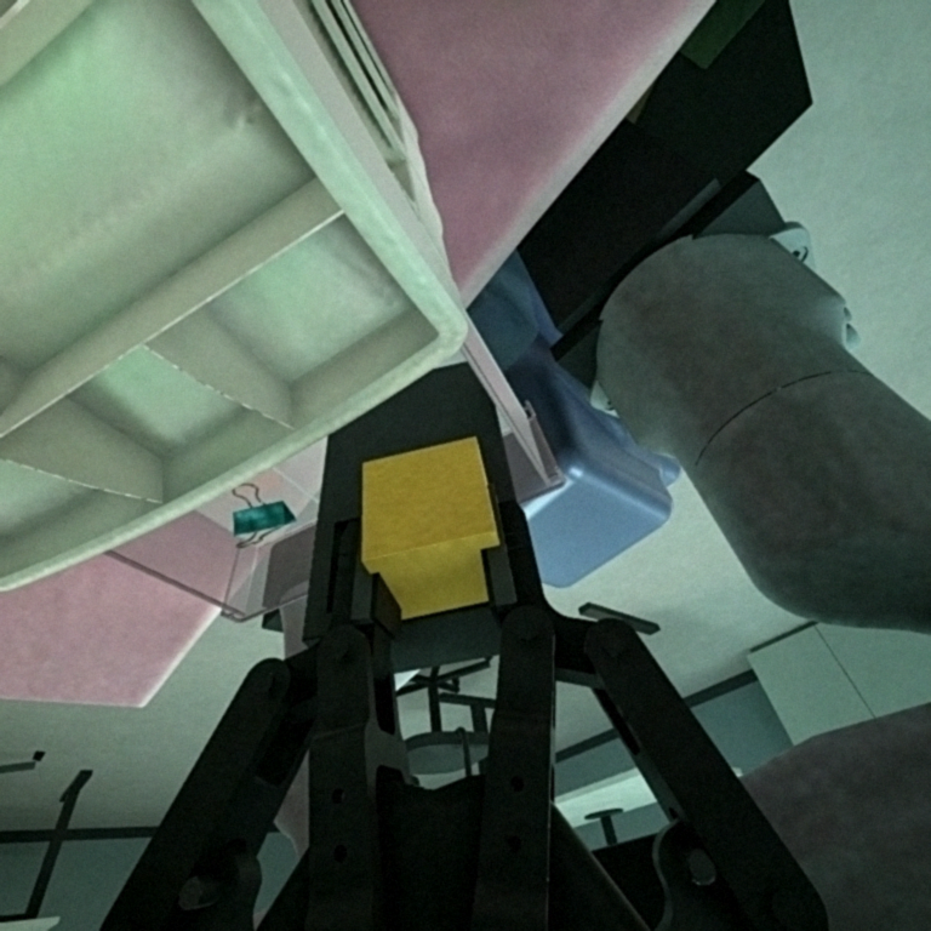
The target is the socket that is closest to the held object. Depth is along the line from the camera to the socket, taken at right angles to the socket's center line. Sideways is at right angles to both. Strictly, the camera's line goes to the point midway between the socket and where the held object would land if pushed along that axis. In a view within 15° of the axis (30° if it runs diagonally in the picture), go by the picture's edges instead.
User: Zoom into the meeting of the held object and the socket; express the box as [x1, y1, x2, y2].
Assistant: [140, 270, 650, 780]
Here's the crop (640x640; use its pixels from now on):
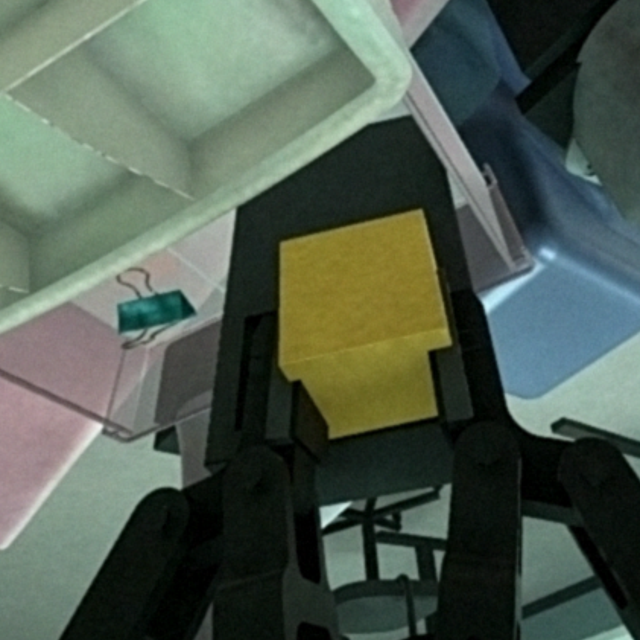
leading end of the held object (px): x=389, y=363
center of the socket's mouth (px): x=303, y=357
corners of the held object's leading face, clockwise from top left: x=322, y=323, x=443, y=296, x=468, y=409, x=327, y=440
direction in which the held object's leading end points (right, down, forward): [0.19, 0.65, 0.73]
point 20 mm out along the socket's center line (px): x=278, y=316
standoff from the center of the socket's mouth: 2.5 mm
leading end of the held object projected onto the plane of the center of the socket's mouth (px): x=391, y=368

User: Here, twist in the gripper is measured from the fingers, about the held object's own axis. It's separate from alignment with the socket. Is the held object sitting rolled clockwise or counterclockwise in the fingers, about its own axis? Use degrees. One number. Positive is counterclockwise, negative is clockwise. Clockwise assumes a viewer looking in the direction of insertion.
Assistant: +6

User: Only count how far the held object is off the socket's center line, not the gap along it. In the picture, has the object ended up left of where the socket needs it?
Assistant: No

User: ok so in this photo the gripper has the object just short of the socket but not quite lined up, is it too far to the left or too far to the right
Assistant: too far to the right

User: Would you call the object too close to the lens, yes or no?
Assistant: Yes

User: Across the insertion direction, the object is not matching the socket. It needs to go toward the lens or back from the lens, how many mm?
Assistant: Back from the lens, 16.8 mm.

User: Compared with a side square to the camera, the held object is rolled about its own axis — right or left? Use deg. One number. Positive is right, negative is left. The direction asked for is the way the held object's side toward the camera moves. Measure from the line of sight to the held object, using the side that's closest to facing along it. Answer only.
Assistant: -13
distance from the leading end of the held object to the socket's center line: 25.9 mm
